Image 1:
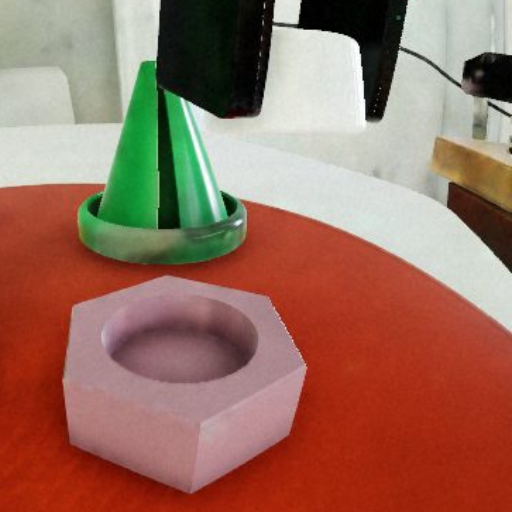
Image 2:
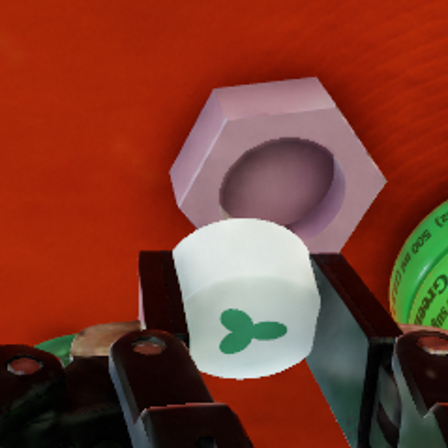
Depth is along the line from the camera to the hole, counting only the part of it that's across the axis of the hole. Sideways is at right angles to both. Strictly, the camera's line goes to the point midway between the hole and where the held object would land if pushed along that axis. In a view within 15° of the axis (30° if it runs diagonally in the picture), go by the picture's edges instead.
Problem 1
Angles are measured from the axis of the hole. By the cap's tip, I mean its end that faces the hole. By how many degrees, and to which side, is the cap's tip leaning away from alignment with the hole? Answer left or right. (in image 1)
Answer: 4 degrees, right
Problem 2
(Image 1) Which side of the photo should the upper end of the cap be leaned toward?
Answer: The right.
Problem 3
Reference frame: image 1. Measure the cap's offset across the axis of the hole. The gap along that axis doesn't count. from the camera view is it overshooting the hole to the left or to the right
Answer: to the right
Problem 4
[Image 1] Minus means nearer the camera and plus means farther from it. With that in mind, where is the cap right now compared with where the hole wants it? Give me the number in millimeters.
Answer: +8.3 mm
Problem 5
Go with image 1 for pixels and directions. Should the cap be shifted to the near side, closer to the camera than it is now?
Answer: Yes
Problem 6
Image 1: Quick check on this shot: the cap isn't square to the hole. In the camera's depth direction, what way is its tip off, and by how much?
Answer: Toward the camera, 8°
